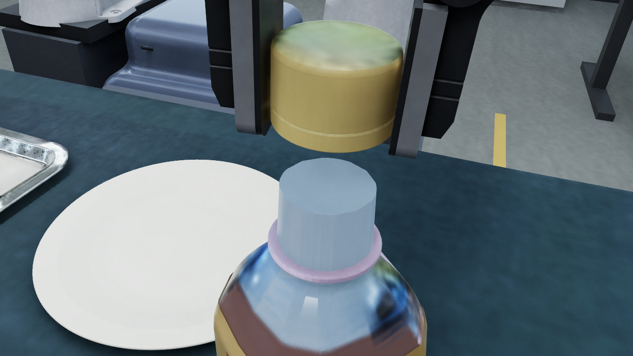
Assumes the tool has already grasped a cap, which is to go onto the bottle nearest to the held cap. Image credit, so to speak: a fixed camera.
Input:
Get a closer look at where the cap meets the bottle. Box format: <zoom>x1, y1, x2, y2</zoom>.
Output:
<zoom>160, 0, 440, 280</zoom>
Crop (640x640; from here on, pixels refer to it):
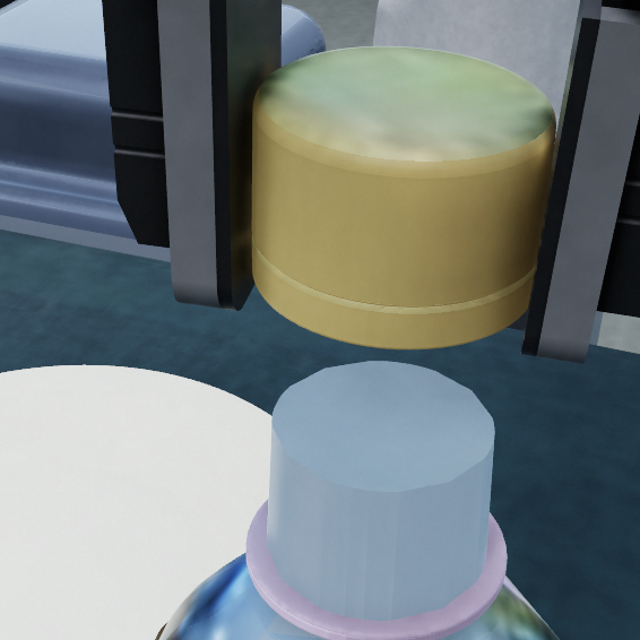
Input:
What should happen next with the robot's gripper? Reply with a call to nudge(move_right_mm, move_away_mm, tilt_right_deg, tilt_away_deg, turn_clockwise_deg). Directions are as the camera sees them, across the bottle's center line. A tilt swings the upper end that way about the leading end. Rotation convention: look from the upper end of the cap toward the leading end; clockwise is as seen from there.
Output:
nudge(-0.1, -2.1, 0, 1, 0)
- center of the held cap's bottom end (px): (394, 273)
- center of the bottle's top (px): (383, 421)
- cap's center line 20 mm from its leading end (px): (406, 105)
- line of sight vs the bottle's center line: 54°
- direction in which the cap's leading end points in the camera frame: [-0.05, 0.81, 0.59]
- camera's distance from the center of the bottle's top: 14.5 cm
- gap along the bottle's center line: 19.2 mm
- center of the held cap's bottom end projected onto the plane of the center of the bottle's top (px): (384, 411)
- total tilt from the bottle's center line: 1°
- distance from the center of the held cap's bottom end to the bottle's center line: 2.1 mm
